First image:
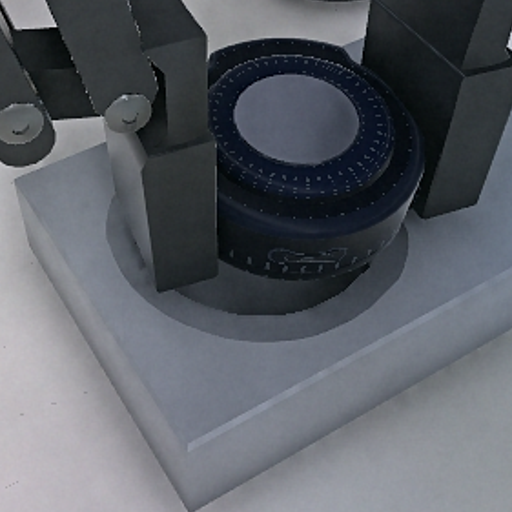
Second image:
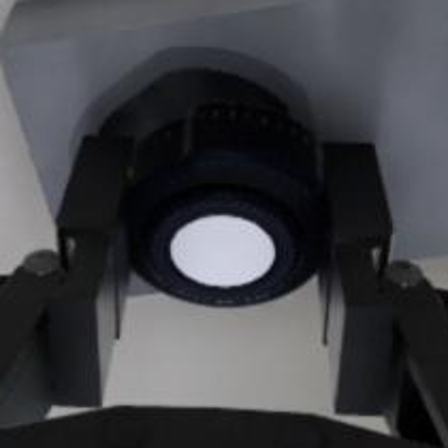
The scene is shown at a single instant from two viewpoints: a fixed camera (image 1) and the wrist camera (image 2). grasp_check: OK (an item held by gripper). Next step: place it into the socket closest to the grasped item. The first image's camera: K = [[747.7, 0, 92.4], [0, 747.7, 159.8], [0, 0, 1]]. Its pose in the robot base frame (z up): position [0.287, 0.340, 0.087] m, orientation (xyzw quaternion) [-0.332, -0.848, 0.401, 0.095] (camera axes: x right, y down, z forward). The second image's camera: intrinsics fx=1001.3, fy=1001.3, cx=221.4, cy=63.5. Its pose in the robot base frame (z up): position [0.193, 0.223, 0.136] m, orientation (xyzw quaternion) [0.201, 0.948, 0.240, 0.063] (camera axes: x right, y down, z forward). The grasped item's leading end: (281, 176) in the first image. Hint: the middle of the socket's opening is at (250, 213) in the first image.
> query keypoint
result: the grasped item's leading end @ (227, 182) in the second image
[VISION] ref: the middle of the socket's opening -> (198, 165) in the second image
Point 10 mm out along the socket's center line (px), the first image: (253, 156)
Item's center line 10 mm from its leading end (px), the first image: (292, 123)
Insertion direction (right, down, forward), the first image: [0.10, 0.74, 0.66]
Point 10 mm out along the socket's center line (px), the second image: (195, 206)
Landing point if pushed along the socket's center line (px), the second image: (228, 163)
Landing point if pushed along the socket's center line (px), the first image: (279, 203)
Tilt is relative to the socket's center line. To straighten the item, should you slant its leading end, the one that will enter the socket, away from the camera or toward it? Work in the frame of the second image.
away
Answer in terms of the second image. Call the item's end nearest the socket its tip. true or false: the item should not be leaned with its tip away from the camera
false
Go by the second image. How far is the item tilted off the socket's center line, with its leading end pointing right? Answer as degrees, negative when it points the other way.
0
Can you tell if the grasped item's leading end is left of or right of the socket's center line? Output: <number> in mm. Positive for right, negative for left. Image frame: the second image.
4
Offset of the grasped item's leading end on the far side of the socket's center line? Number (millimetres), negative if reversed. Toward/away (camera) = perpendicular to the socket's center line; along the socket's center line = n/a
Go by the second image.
-1
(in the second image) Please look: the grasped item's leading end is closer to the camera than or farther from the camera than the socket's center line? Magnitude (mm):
1 mm closer
